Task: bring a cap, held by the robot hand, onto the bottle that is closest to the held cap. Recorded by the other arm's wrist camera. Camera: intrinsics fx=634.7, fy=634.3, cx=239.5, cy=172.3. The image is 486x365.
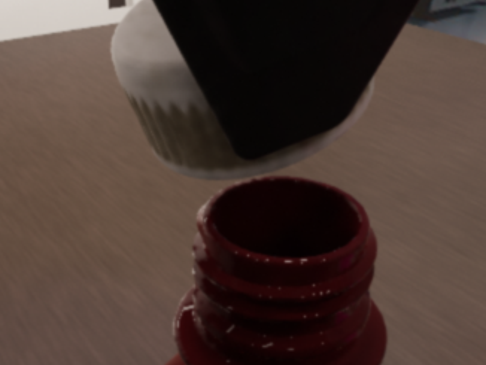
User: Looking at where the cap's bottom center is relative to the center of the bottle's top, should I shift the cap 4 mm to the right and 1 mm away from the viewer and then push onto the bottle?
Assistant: Not yet. Tilt the cap's rear end 17° to the right and 13° away from the viewer, pivoting on its bottom. Then make that move, and slide it straight on.
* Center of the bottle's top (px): (285, 213)
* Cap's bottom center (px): (258, 103)
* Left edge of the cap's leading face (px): (152, 127)
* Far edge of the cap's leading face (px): (256, 48)
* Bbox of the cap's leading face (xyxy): [151, 41, 374, 181]
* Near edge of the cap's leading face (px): (261, 176)
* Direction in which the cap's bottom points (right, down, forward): [0.30, 0.74, 0.60]
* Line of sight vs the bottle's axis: 59°
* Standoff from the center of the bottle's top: 17 mm
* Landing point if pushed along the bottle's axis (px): (255, 216)
